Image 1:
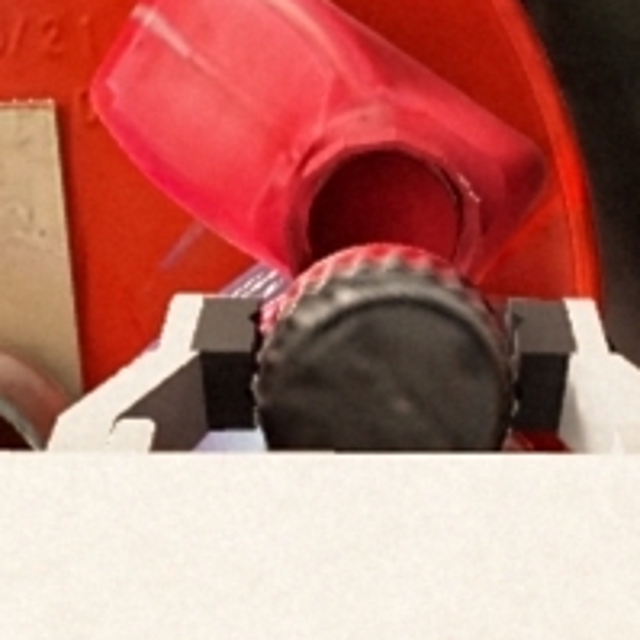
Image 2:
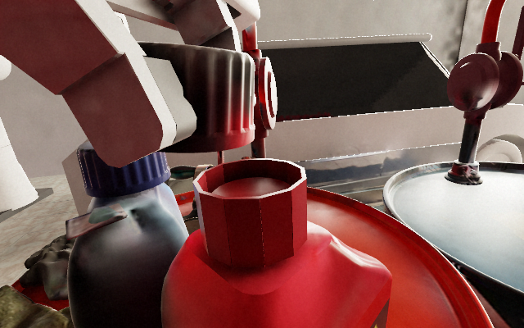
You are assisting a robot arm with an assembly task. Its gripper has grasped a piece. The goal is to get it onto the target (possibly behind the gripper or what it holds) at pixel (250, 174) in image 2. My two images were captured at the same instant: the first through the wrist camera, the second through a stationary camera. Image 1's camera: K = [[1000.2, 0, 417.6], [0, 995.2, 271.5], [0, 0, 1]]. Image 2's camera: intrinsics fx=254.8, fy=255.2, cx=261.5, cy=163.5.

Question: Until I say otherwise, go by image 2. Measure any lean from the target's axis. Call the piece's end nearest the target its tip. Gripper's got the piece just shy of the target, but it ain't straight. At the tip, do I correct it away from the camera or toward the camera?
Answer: Toward
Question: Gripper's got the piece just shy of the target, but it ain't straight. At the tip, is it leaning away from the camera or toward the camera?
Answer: Away
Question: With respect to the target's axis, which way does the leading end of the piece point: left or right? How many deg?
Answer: Left, 7°
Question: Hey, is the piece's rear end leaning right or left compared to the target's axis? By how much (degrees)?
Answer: Right, 7°
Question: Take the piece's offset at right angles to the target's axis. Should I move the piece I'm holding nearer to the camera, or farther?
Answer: I should move it nearer.
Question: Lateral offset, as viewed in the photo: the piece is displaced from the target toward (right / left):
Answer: Left
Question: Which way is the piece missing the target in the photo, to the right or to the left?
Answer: It's missing it to the left.
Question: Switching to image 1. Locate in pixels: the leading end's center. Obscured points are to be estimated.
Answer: (384,365)
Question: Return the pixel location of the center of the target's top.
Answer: (383,239)
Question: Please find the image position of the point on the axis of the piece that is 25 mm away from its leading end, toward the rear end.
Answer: (385,398)
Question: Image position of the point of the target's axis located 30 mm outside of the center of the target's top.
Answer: (385,280)
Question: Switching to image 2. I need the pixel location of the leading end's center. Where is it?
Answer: (189,133)
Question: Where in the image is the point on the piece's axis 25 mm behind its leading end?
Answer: (187,54)
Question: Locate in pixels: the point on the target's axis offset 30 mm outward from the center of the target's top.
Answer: (242,83)
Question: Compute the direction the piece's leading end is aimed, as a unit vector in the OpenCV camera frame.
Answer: [-0.07, 0.94, 0.33]
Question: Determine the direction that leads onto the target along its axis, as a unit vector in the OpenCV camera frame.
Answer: [0.07, 0.95, 0.31]
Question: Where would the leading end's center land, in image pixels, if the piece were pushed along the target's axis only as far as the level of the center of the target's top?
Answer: (195,173)
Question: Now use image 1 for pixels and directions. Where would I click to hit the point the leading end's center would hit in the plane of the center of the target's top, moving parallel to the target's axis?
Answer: (383,339)
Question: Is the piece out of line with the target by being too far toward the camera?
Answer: No
